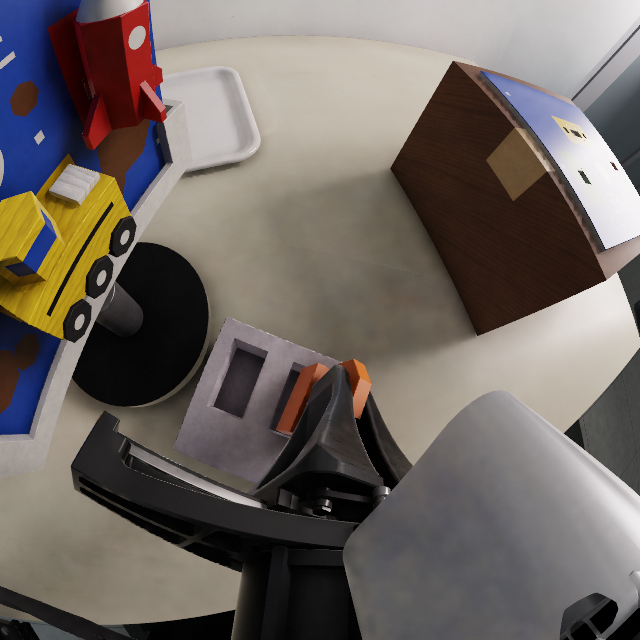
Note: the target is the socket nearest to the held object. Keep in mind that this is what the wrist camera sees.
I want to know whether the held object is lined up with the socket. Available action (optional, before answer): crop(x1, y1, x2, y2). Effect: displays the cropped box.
crop(230, 300, 410, 480)
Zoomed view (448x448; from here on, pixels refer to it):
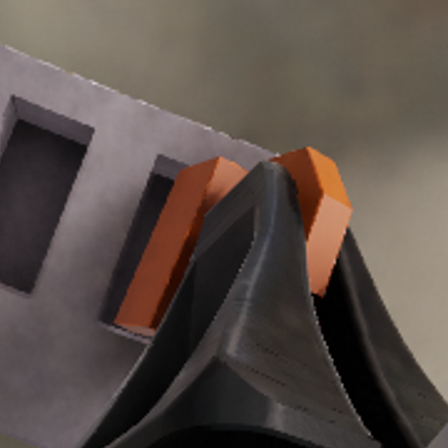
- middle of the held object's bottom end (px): (179, 261)
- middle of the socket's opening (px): (169, 254)
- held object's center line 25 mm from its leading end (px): (229, 256)
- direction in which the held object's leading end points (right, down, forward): [-0.46, 0.28, 0.85]
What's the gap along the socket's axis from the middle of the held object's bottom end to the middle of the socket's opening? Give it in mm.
Unclear when looking along the axis: probably 1 to 21 mm. A look from the side would settle it.
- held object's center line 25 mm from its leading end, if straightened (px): (197, 259)
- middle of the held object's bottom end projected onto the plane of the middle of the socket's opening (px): (177, 261)
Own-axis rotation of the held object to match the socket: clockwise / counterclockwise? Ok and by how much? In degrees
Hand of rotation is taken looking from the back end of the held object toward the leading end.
5 degrees counterclockwise
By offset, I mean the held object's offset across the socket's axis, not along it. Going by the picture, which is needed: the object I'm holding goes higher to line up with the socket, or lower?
higher
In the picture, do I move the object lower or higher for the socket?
Move it higher in the picture.
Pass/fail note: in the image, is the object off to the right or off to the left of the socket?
Off to the right
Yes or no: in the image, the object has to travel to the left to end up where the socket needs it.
Yes
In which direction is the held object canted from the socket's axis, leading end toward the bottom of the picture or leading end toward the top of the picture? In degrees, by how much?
2 degrees down
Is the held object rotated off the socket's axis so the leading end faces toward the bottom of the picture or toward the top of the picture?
down
